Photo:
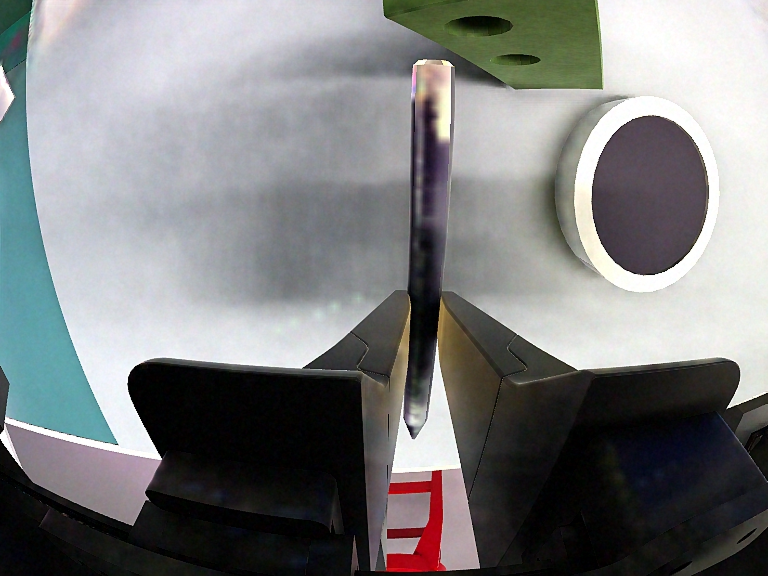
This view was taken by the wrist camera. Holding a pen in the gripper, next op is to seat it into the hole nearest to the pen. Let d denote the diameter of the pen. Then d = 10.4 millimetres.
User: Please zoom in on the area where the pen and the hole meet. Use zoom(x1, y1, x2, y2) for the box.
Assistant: zoom(270, 0, 560, 290)
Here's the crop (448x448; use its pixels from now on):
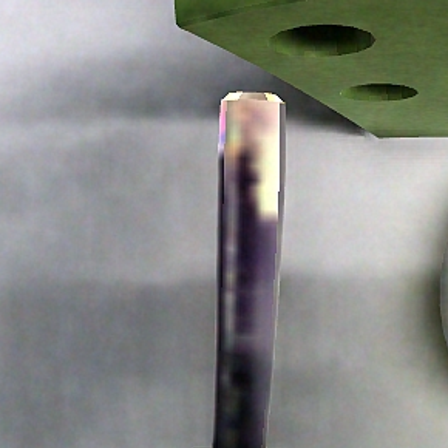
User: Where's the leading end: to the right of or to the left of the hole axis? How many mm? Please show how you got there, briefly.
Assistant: Leading end at [253, 94], hole at [321, 41]
Gap along the axis ≈ 8.4 mm
Pushed straight in, it lands at [248, 43]
Its miss has a component of 72.8 px to the left
Scale that way ≈ 6.74 px/mm
Offset = 72.8 / 6.74 = 10.8 mm
Answer: 10.8 mm left
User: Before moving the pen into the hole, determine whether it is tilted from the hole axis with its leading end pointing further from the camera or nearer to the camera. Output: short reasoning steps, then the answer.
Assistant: If it were straight, the pen would be seen about 76° from end-on
It's seen about 84° from end-on
Its rear end leans 84 - 76 = 8° further from the camera, so its leading end points nearer to the camera
Answer: Nearer
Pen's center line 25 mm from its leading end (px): [248, 254]
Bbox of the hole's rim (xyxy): [267, 24, 375, 56]
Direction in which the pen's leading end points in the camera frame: [0.00, -0.88, -0.47]
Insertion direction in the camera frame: [-0.07, -0.94, -0.34]
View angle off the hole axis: 71 degrees
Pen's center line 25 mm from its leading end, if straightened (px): [263, 257]
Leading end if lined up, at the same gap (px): [326, 93]
